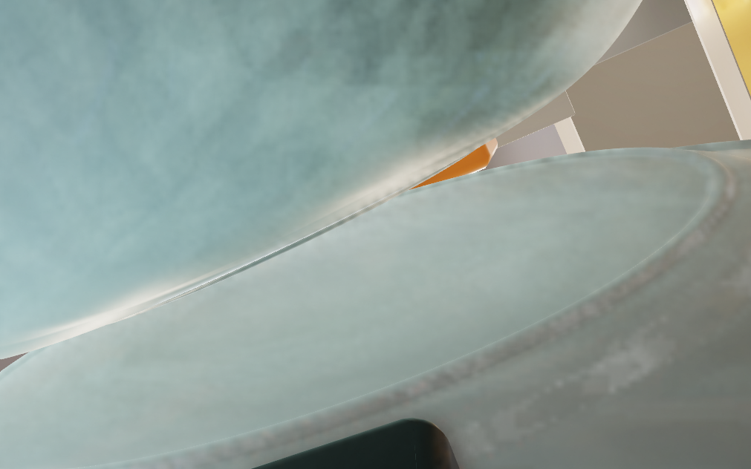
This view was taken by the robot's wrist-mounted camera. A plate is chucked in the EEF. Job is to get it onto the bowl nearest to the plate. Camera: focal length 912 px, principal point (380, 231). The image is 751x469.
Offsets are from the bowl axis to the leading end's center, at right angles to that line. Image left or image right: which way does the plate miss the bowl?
Image right

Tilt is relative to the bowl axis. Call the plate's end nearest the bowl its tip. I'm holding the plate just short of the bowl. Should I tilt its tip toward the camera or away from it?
Away from the camera.

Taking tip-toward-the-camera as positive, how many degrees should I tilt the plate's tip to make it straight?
-3 degrees

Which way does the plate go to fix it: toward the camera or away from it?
Toward the camera, 3.4 mm.

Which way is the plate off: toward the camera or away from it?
Away from the camera, 3.4 mm.

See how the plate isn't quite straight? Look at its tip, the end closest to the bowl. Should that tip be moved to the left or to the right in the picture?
Left

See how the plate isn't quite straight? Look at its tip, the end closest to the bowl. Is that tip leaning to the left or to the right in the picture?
Right

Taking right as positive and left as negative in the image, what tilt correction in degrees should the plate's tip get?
-6°
